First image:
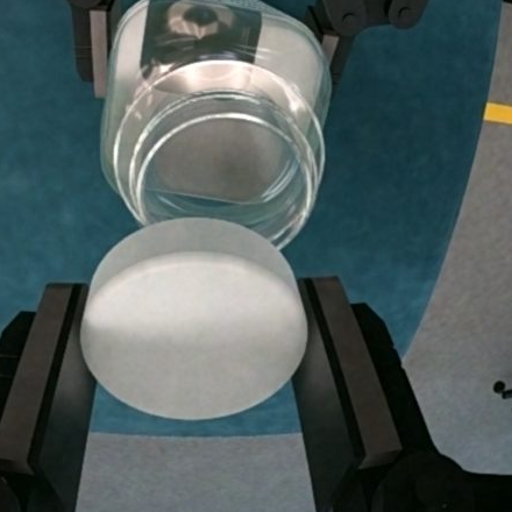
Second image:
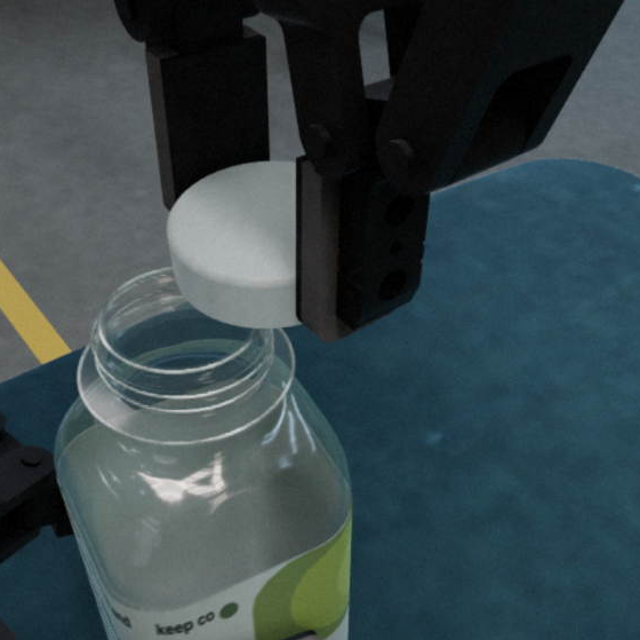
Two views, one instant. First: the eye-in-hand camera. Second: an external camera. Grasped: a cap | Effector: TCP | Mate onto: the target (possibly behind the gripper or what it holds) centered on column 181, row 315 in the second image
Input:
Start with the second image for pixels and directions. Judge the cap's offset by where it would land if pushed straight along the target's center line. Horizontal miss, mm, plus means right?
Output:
19.1 mm
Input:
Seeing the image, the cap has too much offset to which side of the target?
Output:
The right
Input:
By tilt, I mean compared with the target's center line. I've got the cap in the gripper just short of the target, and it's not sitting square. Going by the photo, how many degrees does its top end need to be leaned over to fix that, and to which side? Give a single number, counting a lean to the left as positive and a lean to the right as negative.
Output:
-3.6°
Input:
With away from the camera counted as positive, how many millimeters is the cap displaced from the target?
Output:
4.4 mm
